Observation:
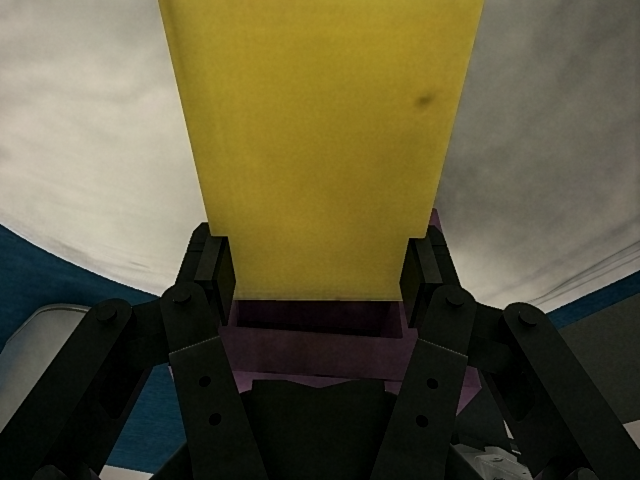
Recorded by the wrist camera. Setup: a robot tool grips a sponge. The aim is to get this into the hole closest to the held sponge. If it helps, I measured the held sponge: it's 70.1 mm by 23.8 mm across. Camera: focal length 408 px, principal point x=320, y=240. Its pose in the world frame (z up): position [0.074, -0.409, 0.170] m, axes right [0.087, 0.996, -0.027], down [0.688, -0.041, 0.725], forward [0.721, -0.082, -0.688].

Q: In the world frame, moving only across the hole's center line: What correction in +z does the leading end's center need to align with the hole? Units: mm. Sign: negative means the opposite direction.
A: +3.9
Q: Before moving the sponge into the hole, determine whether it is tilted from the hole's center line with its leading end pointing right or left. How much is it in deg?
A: Right, 5°
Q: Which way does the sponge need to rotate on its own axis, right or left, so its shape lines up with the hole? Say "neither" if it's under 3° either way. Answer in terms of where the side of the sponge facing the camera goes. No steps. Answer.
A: neither
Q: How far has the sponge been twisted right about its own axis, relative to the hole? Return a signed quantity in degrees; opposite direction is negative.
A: +2
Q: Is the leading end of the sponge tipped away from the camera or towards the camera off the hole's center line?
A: Towards
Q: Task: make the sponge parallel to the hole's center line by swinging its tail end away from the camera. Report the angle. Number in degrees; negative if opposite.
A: -4
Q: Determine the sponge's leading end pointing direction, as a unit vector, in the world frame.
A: [0.99, -0.10, 0.07]
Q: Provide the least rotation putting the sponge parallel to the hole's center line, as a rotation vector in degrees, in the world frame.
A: [1, 4, -5]
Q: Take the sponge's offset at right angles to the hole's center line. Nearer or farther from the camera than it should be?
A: farther
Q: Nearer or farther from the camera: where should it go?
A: nearer
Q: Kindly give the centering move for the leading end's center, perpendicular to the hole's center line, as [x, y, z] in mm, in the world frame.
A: [0.0, 0.1, 3.9]
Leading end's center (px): x=317, y=278
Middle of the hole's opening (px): x=314, y=305
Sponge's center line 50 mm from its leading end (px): x=318, y=172
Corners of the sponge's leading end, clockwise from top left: x=234, y=256, x=400, y=257, x=410, y=301, x=225, y=301
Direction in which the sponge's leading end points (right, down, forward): [-0.01, 0.74, 0.68]
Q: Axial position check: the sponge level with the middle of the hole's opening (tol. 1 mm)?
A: No
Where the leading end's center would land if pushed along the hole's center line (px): x=314, y=297
